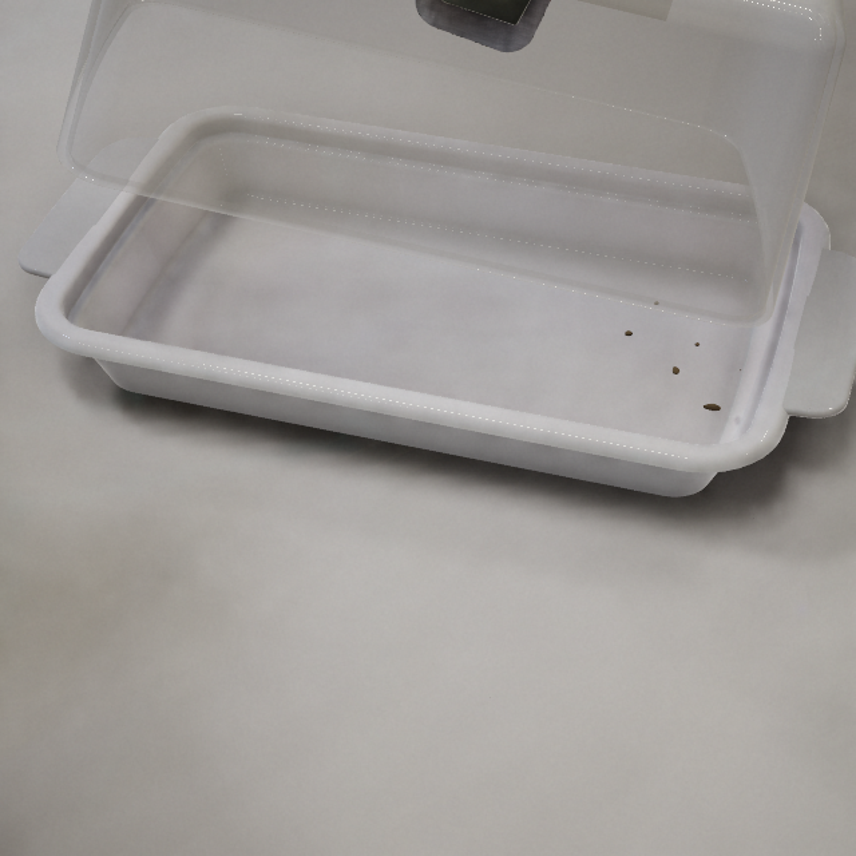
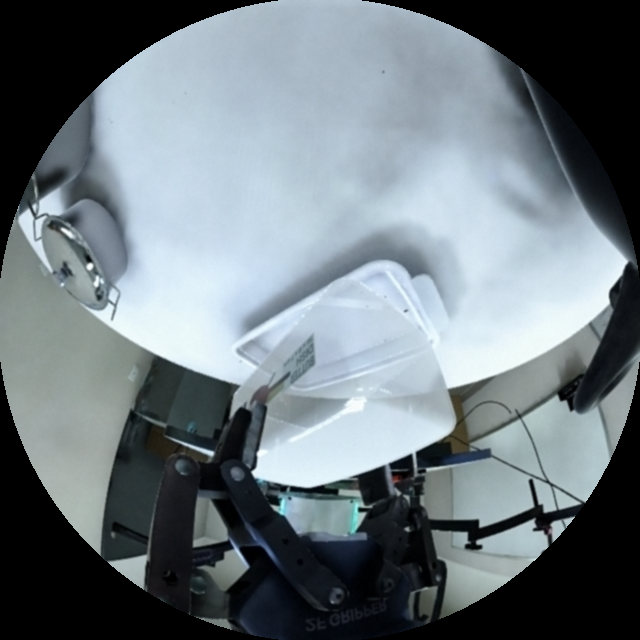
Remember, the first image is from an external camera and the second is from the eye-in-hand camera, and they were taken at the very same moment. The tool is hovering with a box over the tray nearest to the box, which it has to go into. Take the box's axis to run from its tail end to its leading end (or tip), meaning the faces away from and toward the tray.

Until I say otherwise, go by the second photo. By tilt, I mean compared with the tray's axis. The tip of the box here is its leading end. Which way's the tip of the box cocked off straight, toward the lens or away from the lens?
Away
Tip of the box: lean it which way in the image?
Right
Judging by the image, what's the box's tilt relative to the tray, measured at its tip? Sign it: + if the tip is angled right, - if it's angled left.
-4.1°
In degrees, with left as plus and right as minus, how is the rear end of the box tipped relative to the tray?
-4.1°
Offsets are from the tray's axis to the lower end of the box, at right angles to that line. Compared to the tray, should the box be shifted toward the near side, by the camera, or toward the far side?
Toward the near side, 0.6 mm.
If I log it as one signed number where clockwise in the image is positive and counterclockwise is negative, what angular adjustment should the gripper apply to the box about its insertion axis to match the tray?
13.3°
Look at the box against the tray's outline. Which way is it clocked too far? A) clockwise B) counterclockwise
B
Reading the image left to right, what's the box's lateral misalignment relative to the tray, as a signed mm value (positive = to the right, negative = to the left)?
-4.4 mm
